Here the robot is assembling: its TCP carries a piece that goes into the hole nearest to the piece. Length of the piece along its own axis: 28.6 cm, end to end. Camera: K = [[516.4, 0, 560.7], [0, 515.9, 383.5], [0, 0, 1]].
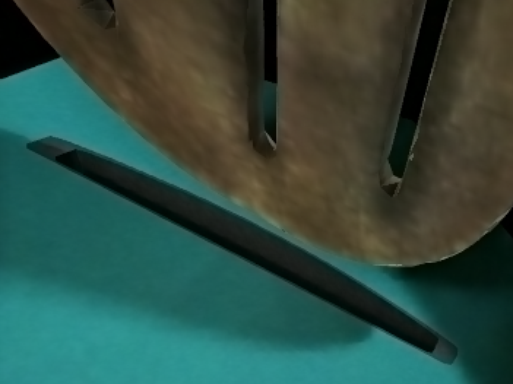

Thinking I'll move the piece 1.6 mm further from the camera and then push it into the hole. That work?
No. That move goes the wrong way. Tilt the piece's tail end 6.2 deg further from the camera, pivoting on its leading end. Move the piece 1.6 mm nearer to the camera. Then slide it straight in.
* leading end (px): [265, 214]
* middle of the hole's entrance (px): [267, 250]
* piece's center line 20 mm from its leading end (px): [261, 82]
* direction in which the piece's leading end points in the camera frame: [-0.44, 0.41, 0.80]
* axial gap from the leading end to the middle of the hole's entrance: 5.1 mm
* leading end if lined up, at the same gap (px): [267, 223]
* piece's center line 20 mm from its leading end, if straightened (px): [263, 69]
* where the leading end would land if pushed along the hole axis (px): [265, 241]
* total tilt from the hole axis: 6.2 deg
